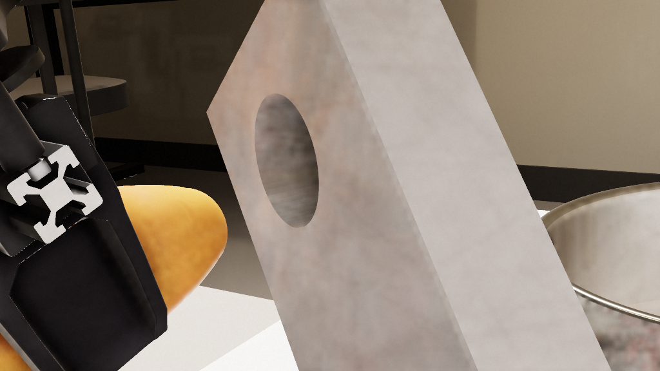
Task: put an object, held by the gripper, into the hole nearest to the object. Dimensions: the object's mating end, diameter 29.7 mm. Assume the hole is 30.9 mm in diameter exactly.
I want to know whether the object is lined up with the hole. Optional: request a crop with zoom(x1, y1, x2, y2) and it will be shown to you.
zoom(20, 21, 370, 371)
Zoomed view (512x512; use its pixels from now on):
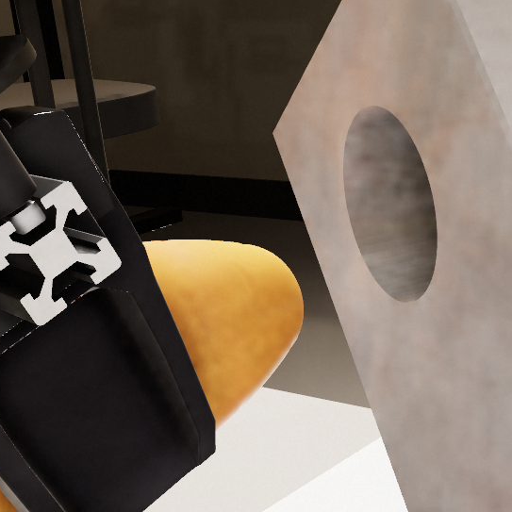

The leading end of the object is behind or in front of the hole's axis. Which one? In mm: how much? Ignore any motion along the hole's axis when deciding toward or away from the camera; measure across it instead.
behind, 9.6 mm

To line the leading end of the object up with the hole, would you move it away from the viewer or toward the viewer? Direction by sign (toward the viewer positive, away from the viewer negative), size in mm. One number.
9.6

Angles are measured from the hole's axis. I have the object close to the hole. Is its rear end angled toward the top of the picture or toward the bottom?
Bottom

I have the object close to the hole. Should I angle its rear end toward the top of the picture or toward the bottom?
Top

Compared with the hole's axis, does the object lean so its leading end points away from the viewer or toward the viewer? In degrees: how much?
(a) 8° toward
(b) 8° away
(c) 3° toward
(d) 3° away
b

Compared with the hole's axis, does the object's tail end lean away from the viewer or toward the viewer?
toward

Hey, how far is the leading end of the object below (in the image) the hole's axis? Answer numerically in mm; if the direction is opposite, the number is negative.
9.0
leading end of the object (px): (289, 286)
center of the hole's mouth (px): (387, 205)
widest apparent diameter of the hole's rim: 200 px
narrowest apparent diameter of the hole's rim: 85 px
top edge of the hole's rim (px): (365, 107)
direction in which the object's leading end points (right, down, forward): [0.74, -0.34, 0.58]
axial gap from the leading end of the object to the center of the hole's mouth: 14.9 mm
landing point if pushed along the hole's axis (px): (374, 266)
